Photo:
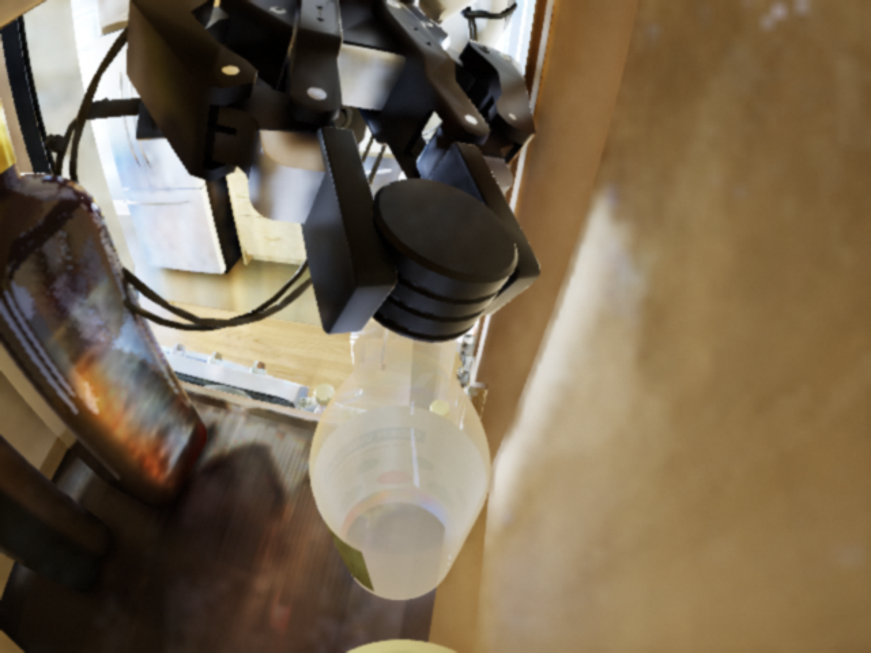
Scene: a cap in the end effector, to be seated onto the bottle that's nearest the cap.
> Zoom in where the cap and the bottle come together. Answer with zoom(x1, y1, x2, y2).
zoom(270, 160, 580, 470)
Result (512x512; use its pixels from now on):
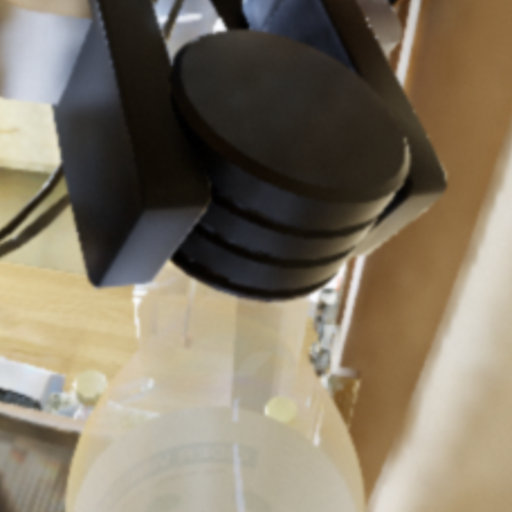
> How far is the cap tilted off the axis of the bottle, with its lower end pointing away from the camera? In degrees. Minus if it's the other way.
5
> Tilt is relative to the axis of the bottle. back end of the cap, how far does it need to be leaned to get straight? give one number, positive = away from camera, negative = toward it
+5°
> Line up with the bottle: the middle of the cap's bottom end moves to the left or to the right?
Left
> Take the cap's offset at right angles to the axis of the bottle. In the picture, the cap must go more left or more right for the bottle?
More left
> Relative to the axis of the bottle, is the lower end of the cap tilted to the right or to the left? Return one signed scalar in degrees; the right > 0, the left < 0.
-18
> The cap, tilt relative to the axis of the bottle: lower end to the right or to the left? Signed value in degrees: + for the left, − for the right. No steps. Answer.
18
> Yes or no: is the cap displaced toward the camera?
No
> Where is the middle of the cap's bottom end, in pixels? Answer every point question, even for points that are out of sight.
(241, 208)
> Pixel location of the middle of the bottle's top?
(222, 291)
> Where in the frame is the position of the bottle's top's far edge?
(225, 232)
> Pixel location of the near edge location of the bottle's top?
(218, 361)
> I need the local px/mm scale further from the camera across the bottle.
5.1
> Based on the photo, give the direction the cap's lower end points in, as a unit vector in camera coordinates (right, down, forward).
[-0.38, 0.61, 0.70]
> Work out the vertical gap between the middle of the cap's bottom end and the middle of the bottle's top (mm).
14.3 mm
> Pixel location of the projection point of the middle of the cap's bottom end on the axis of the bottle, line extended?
(225, 212)
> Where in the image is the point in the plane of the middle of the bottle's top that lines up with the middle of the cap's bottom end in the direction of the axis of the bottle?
(237, 286)
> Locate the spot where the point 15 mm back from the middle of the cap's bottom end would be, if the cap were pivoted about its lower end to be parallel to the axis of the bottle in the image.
(248, 107)
